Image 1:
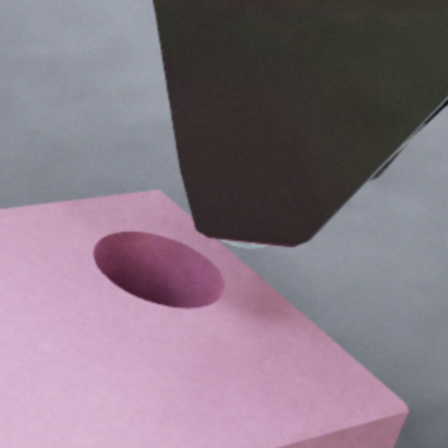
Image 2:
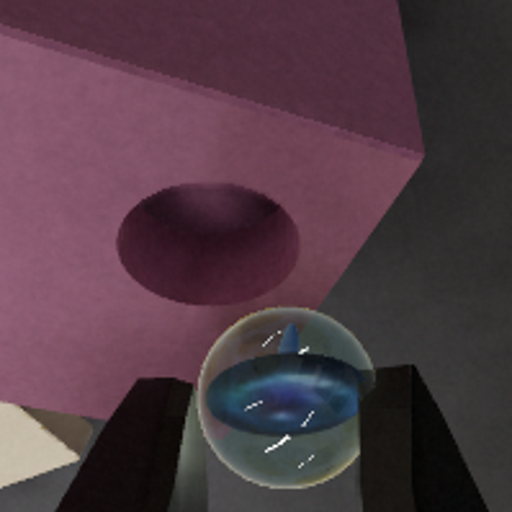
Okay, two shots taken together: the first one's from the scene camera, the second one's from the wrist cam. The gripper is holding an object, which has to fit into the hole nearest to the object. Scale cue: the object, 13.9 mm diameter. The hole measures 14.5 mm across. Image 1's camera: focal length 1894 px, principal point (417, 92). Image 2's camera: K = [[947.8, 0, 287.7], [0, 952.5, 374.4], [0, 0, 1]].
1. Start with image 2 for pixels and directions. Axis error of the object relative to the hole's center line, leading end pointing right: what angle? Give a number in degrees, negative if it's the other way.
-1

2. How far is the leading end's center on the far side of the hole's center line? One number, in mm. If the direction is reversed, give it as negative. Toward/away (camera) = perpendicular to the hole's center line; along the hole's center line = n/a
+4.2

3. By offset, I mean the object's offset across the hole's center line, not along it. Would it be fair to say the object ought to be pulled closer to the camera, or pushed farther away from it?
pulled

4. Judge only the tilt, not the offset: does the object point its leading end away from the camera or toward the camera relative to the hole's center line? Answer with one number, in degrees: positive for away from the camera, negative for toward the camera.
-2

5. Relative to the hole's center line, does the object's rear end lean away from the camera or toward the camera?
Away

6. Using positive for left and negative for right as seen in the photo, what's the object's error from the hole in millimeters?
-5.7 mm

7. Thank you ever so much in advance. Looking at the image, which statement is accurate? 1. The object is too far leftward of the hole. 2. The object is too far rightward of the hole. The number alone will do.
2
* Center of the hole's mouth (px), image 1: (159, 269)
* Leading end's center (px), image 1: (229, 236)
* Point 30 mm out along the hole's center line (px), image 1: (249, 20)
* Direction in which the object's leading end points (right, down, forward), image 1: [-0.38, 0.85, 0.36]
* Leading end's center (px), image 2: (283, 323)
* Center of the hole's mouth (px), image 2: (209, 249)
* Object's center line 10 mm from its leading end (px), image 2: (290, 432)
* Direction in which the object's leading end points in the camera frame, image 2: [-0.06, -0.85, 0.53]
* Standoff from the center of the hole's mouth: 4.4 mm
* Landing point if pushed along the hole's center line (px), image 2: (280, 281)
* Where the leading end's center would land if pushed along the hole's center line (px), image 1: (217, 269)
